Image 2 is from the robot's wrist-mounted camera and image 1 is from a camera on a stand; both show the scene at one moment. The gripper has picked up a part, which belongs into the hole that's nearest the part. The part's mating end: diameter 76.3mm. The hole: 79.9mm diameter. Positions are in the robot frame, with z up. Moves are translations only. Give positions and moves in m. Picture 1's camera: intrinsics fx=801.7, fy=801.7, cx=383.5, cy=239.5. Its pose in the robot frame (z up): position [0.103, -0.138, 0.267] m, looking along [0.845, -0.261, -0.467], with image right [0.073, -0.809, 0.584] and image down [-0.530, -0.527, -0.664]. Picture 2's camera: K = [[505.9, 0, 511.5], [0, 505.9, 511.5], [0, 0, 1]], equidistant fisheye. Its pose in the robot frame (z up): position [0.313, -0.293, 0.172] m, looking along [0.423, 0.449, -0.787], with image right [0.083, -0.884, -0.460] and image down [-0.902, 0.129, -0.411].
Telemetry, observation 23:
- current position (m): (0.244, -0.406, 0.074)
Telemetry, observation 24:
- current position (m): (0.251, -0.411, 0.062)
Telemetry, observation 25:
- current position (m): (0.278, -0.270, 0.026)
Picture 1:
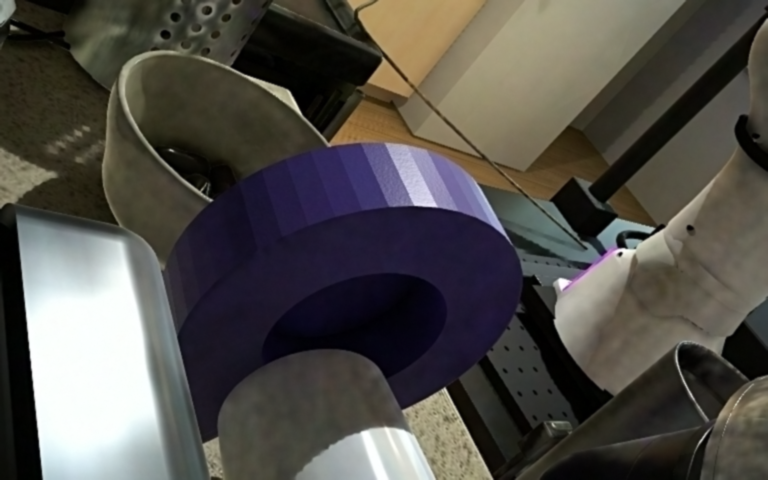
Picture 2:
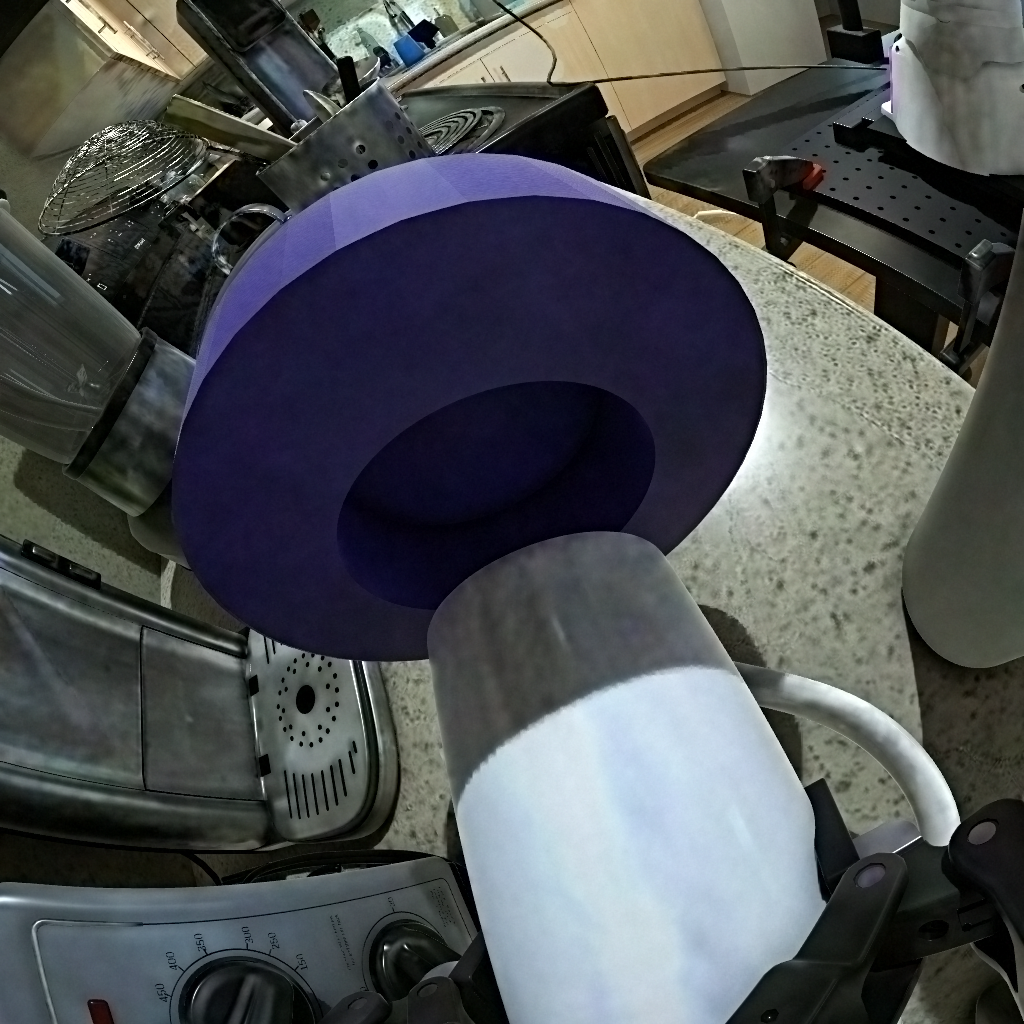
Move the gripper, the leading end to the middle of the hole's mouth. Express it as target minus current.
(0.012, -0.003, 0.034)

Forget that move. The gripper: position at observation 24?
(0.251, -0.411, 0.062)

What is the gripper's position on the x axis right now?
0.278
